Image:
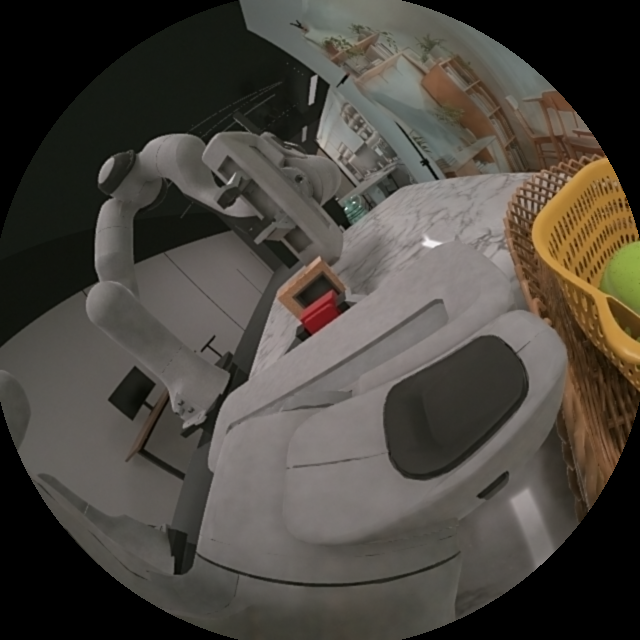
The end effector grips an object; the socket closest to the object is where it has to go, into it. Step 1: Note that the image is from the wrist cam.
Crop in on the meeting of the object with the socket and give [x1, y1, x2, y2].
[270, 240, 380, 350]
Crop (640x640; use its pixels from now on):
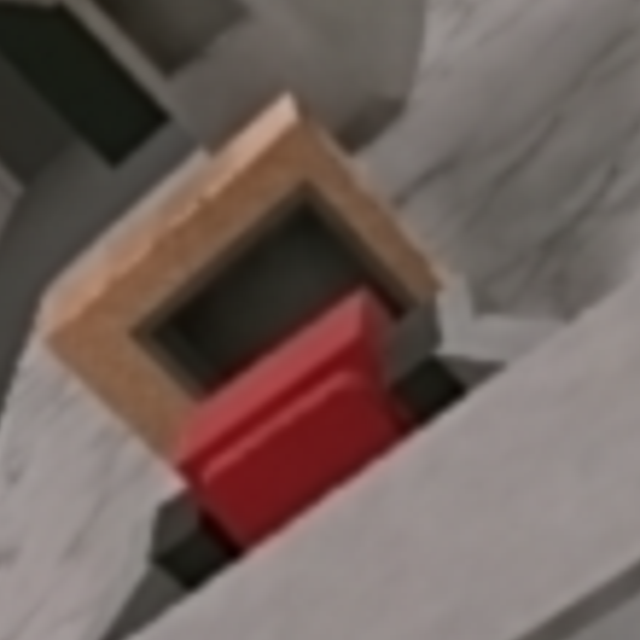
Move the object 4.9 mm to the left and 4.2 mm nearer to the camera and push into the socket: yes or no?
No. Tilt the object's rear end 9° to the right, pivoting on its leading end. Turn it 2° anticlockwise, as seen from its rear end. Then make that move, and push it straight in.
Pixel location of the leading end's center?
(345, 431)
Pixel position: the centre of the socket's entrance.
(294, 339)
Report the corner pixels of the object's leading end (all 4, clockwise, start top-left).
(193, 410), (365, 285), (498, 453), (327, 563)
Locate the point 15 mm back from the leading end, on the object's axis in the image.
(339, 478)
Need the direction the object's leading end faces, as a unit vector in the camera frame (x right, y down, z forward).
[0.10, -0.44, 0.89]
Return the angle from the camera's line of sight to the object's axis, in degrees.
25°
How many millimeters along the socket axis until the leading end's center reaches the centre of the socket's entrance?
Hard to tell from this far: about 13 to 35 mm. A closer look would help.
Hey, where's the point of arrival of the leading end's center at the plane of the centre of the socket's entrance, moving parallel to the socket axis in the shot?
(328, 357)
